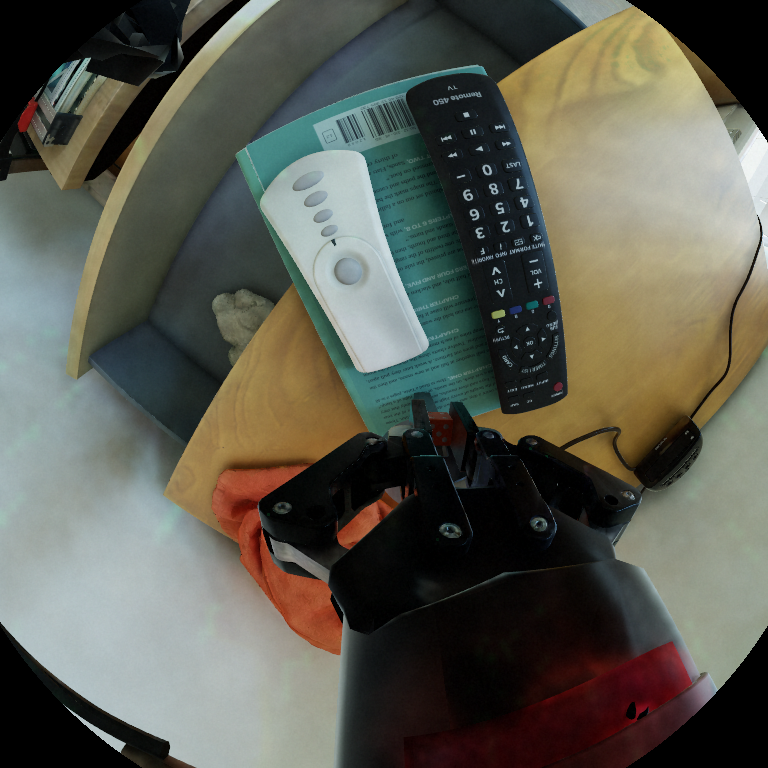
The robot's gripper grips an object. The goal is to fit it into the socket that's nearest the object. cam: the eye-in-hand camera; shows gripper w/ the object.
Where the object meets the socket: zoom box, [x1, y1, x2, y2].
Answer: [390, 390, 490, 490]
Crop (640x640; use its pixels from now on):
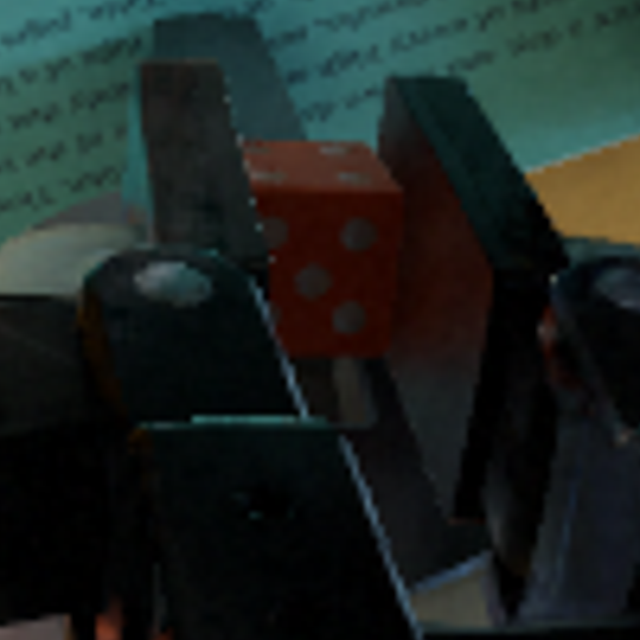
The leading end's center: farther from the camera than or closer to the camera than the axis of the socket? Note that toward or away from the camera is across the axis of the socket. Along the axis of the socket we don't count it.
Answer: farther
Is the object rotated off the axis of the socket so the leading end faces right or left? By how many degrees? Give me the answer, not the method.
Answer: left, 2°
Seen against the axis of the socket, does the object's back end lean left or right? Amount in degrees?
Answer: right, 2°
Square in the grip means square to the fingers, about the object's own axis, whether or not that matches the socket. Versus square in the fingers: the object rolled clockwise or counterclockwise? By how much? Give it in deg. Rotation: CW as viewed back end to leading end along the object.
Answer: 0°
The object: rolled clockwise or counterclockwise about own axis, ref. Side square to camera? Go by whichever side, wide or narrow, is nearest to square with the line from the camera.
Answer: counterclockwise
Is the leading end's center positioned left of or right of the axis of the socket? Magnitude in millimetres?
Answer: right, 2.0 mm
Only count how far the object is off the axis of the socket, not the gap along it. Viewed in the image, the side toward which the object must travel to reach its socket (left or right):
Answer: Left
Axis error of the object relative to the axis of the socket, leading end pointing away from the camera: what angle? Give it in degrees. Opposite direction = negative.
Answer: -18
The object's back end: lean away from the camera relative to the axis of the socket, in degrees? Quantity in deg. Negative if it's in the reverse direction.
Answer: +18
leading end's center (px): (288, 325)
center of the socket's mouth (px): (262, 362)
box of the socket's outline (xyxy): [163, 300, 367, 428]
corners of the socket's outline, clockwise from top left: (163, 306), (341, 300), (367, 420), (176, 428)
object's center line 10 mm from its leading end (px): (299, 216)
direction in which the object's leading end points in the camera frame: [-0.04, 0.98, 0.21]
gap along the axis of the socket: 2.8 mm
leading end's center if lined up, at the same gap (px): (264, 337)
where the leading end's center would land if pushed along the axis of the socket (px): (286, 350)
